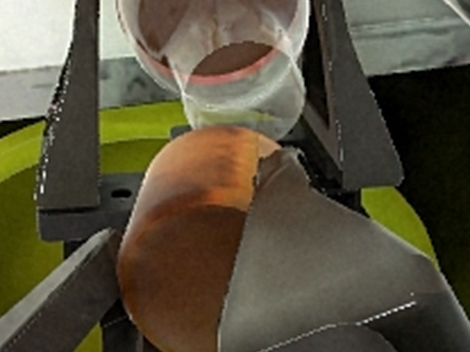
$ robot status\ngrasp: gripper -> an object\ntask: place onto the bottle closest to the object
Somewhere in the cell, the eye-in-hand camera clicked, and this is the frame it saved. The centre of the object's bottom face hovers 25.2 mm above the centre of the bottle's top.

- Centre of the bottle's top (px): (244, 98)
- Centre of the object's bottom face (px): (224, 205)
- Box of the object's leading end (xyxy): [141, 125, 310, 281]
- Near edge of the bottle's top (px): (229, 43)
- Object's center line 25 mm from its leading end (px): (215, 276)
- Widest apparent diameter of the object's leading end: 171 px
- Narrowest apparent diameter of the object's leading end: 154 px
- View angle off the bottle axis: 28°
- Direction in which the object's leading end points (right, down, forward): [0.14, -0.23, 0.96]
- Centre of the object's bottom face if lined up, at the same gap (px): (265, 160)
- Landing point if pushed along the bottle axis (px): (209, 138)

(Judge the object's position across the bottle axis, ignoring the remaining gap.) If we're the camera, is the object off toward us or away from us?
away from us

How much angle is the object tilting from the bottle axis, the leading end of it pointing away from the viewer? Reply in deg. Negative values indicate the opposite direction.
10

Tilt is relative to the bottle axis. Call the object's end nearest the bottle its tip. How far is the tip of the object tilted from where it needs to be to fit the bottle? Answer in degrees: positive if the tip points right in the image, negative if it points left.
+9°

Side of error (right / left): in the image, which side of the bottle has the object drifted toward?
Left

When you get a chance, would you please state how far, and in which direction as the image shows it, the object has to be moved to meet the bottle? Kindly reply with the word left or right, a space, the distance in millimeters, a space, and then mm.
right 9.7 mm
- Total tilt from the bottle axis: 13°
